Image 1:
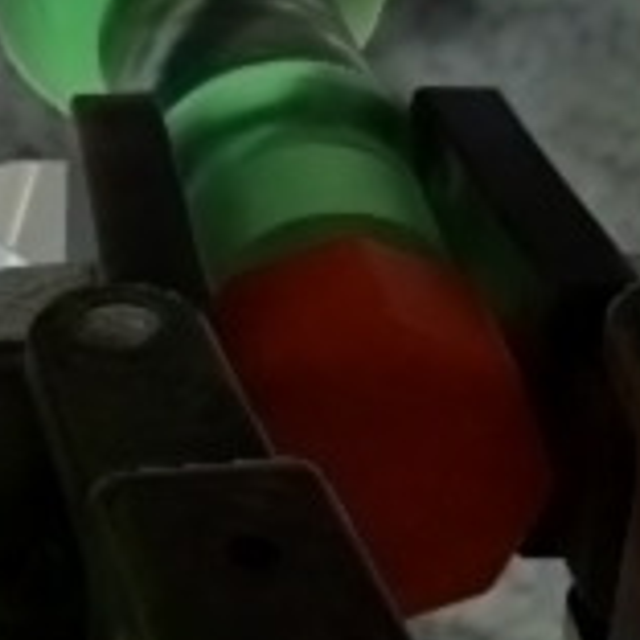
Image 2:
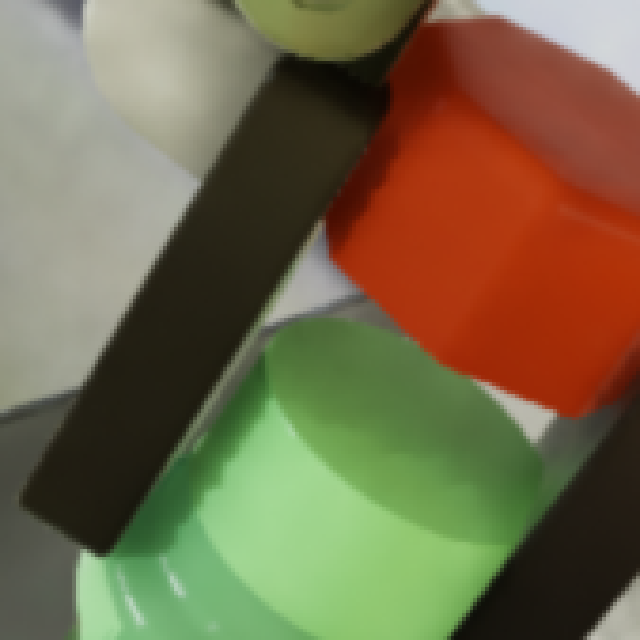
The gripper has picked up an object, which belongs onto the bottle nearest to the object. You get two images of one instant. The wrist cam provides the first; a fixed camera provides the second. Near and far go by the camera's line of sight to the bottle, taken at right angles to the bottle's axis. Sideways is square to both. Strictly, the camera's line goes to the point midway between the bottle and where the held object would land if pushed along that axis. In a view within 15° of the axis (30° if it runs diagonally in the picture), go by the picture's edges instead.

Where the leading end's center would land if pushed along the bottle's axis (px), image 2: [400, 401]
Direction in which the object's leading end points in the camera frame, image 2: [-0.52, 0.72, 0.46]
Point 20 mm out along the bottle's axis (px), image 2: [574, 191]
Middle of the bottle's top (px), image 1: [331, 336]
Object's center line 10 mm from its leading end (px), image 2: [559, 165]
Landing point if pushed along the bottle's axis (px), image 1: [313, 315]
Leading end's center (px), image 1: [340, 385]
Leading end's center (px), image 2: [477, 287]

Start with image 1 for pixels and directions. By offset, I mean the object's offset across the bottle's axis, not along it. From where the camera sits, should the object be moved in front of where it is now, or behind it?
behind

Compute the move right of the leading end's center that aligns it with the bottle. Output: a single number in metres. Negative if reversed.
0.0007
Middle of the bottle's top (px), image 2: [413, 426]

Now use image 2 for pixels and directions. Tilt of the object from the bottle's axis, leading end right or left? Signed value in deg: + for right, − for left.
0
